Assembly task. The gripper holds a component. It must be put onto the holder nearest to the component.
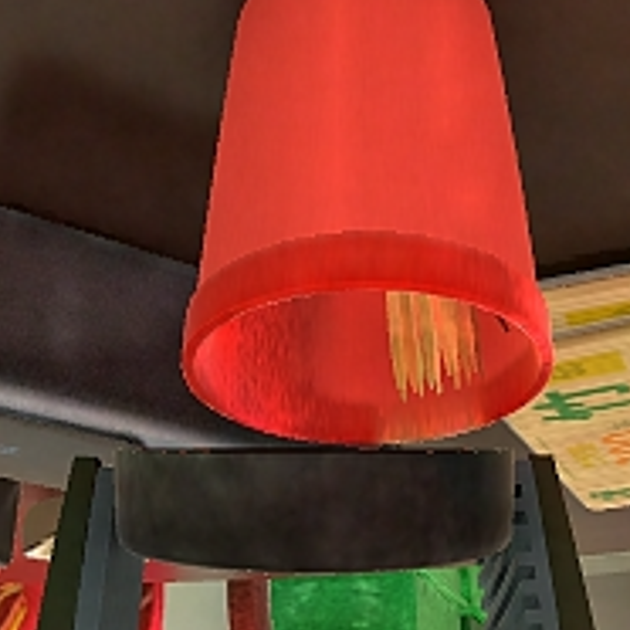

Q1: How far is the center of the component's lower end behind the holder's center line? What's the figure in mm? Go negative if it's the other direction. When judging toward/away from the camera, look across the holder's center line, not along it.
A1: 0.6

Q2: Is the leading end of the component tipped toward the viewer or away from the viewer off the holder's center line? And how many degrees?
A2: 21° toward

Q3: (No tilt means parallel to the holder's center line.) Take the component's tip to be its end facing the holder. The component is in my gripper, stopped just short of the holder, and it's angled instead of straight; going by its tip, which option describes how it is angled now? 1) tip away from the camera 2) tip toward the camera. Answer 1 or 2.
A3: 2
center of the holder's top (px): (368, 381)
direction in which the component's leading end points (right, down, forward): [0.00, -1.00, 0.05]
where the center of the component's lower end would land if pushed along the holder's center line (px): (315, 382)
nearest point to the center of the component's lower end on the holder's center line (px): (368, 448)
